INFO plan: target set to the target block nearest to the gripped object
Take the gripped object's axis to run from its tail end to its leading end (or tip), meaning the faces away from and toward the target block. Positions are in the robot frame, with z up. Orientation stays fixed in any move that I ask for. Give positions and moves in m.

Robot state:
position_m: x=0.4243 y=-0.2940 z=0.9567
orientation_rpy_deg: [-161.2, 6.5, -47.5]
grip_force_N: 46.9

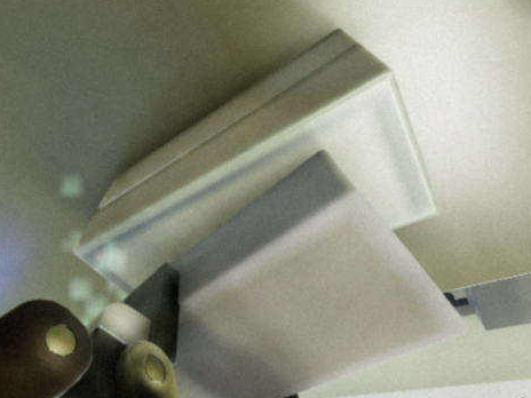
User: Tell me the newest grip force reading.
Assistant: 46.9 N
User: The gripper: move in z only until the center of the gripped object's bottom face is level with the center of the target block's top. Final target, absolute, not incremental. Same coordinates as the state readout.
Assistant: x=0.4243 y=-0.2940 z=0.9456
